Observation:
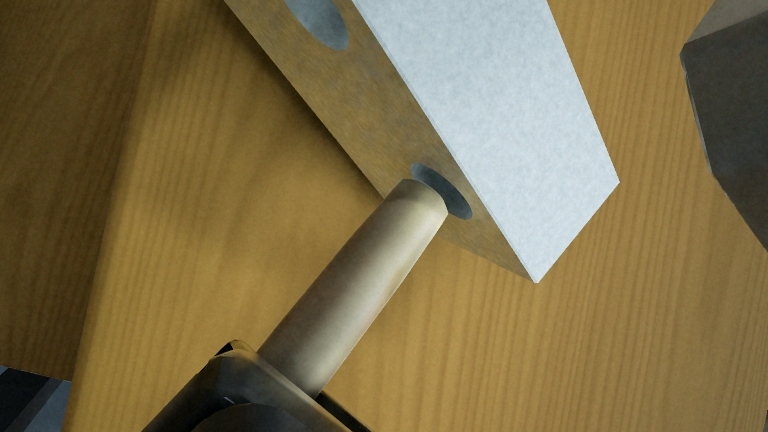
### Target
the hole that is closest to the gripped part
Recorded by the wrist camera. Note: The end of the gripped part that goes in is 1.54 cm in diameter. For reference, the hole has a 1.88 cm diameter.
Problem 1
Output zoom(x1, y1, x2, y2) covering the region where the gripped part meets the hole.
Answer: zoom(270, 90, 550, 370)
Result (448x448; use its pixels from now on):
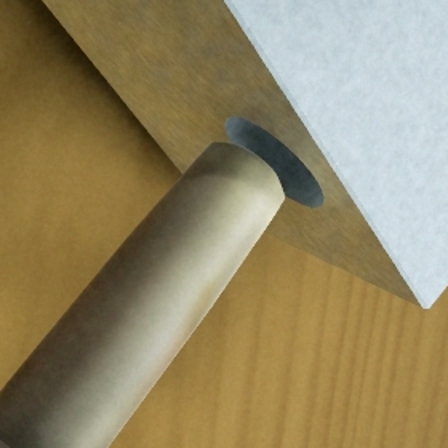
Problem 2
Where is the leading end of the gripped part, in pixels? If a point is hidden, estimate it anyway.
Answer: [254, 162]
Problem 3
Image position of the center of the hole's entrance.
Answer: [273, 163]
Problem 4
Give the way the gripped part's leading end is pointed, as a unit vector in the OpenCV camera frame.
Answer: [0.61, -0.76, 0.21]
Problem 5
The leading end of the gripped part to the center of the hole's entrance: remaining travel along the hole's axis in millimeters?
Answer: 1.9 mm
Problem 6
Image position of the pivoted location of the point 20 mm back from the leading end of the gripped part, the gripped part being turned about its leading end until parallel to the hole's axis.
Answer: [162, 262]
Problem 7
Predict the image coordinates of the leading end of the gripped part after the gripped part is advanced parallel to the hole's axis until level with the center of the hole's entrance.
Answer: [262, 153]
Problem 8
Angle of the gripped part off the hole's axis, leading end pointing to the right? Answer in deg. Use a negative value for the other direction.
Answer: -4
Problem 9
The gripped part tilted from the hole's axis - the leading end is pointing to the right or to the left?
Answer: left
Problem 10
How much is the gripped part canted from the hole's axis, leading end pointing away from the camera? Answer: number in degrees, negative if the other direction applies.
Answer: 1
